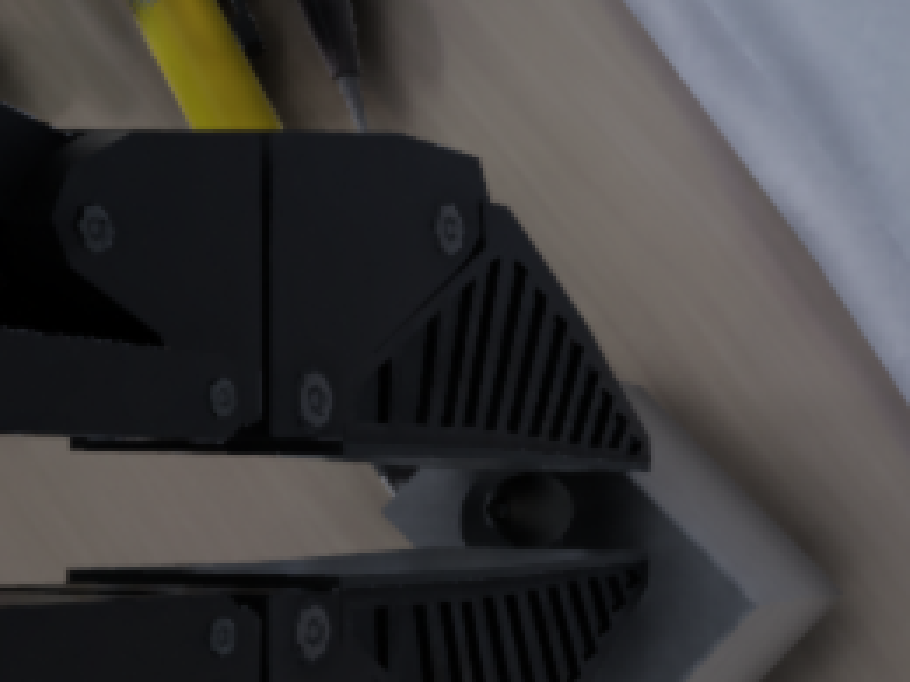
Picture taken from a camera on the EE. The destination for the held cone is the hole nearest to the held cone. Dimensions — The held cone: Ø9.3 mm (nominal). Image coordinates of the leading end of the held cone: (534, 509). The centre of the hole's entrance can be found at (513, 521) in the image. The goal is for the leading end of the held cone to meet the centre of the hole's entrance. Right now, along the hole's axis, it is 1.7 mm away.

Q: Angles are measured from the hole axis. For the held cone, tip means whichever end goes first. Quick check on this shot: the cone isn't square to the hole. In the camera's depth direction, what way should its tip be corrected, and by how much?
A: Toward the camera, 16°
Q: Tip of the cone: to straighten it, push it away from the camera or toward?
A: Toward
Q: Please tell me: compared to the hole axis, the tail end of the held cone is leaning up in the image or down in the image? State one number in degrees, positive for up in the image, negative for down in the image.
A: -1
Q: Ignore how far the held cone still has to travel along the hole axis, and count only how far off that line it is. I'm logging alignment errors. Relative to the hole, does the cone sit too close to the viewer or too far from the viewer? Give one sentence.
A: It sits too close to the viewer.
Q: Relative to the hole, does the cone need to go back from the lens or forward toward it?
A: Back from the lens, 3.6 mm.
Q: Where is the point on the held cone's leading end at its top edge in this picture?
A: (534, 471)
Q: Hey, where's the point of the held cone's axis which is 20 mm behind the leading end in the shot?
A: (498, 509)
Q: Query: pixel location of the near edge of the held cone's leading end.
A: (573, 509)
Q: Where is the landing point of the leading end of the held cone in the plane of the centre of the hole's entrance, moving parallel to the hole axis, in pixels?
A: (540, 509)
